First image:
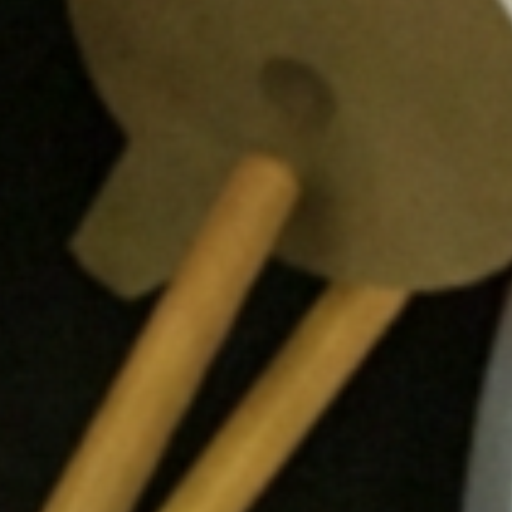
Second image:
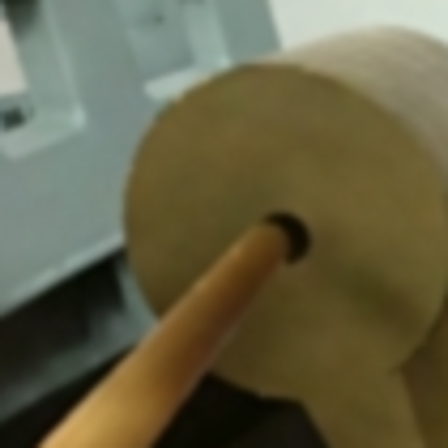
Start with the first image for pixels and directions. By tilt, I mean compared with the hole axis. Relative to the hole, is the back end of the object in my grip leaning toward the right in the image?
Yes

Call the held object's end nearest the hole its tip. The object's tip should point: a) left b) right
b

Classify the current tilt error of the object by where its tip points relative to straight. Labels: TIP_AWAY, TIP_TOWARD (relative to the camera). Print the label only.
TIP_TOWARD

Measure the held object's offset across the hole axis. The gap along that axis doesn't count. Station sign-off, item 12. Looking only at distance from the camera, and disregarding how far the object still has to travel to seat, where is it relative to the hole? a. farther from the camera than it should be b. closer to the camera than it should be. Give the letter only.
b

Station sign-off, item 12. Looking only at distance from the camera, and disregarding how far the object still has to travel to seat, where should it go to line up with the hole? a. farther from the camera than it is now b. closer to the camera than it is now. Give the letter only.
a

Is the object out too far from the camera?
No

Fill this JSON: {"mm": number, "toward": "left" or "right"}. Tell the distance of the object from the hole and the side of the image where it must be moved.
{"mm": 1.8, "toward": "left"}

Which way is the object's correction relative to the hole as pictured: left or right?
Left

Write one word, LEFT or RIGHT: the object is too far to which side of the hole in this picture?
RIGHT
